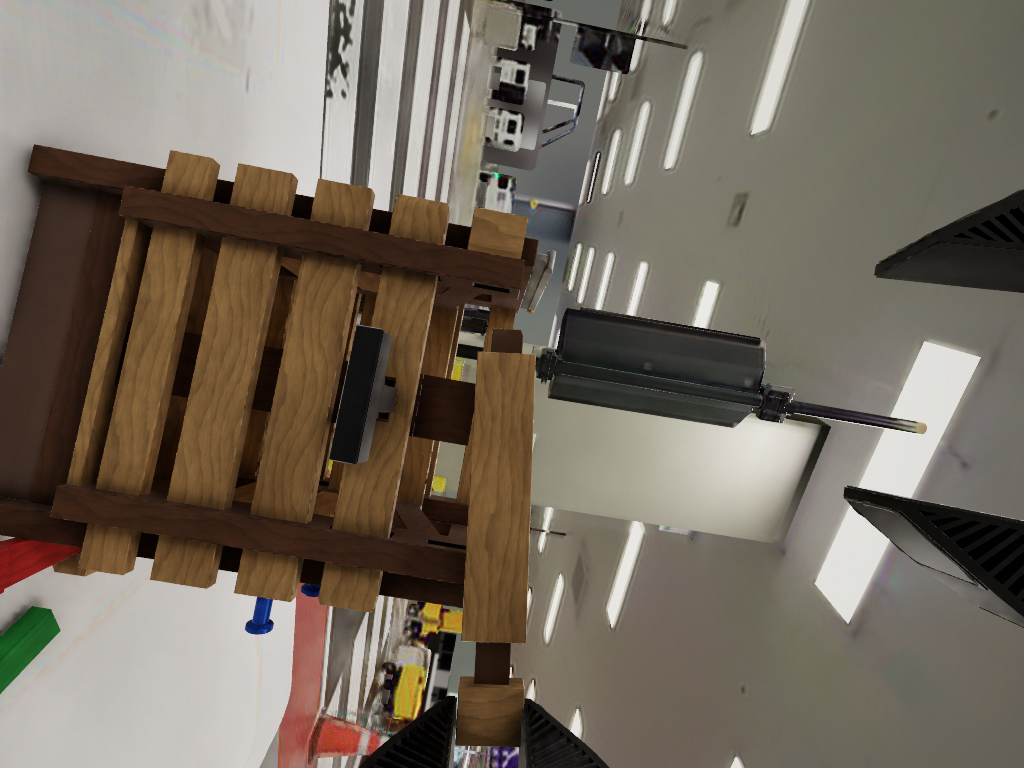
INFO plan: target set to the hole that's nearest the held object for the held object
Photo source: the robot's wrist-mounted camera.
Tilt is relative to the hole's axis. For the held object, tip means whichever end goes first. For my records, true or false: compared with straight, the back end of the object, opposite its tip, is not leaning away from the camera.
True
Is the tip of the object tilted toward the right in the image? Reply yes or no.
no
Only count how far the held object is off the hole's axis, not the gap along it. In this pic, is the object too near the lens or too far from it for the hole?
Too near
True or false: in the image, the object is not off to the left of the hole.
True
